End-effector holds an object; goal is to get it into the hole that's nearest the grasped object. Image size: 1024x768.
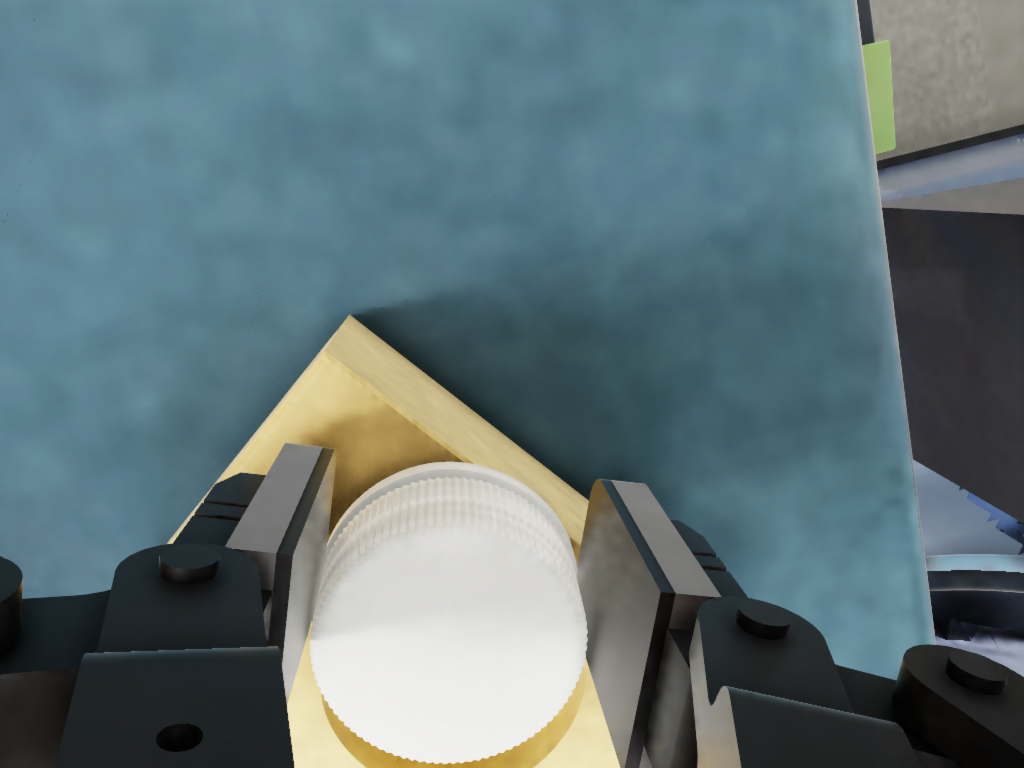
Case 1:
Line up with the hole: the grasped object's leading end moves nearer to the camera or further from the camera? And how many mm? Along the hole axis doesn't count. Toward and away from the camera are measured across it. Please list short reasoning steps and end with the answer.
Leading end at [449, 579], hole at [454, 679]
Gap along the axis ≈ 1.5 mm
Pushed straight in, it lands at [449, 575]
Its miss has a component of 104.4 px nearer to the camera
Scale that way ≈ 5.95 px/mm
Offset = 104.4 / 5.95 = 17.5 mm
Answer: 17.5 mm further
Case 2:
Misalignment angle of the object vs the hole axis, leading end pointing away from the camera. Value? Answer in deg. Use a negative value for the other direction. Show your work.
If it were straight, the object would be seen about 25° from end-on
It's seen about 29° from end-on
Its tail end leans 29 - 25 = 4° further from the camera, so its leading end points nearer to the camera
Answer: -4
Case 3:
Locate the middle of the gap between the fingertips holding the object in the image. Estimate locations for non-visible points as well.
[458, 544]
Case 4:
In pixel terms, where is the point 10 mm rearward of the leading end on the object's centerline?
[450, 615]
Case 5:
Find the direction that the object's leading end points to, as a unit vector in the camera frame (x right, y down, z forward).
[-0.08, -0.28, 0.96]
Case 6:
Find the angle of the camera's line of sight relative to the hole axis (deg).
31
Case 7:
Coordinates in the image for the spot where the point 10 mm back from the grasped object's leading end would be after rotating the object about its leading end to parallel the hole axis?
[450, 611]
